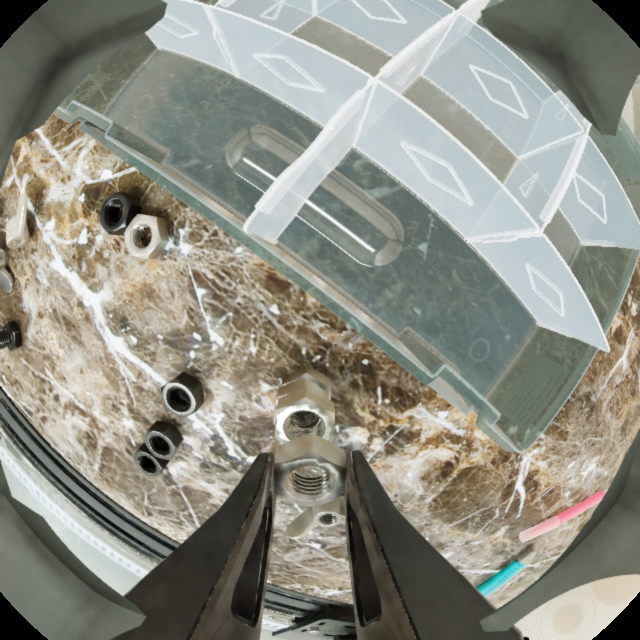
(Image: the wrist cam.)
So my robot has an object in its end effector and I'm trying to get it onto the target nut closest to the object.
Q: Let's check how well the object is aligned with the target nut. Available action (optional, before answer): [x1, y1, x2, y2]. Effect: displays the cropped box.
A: [230, 350, 380, 500]
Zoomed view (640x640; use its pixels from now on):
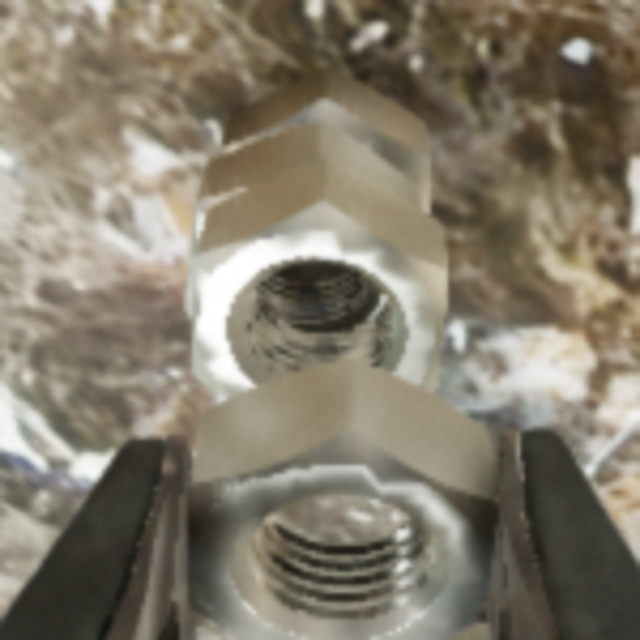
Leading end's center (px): [340, 474]
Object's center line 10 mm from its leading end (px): [339, 551]
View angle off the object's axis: 40°
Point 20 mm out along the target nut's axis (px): [307, 465]
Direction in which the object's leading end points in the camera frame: [-0.02, -0.20, 0.98]
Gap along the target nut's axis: 13.8 mm
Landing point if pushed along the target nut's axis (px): [343, 385]
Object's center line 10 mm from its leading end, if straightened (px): [338, 550]

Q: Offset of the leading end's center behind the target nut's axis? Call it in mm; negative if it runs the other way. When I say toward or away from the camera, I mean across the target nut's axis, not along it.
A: +5.8
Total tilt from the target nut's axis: 1°
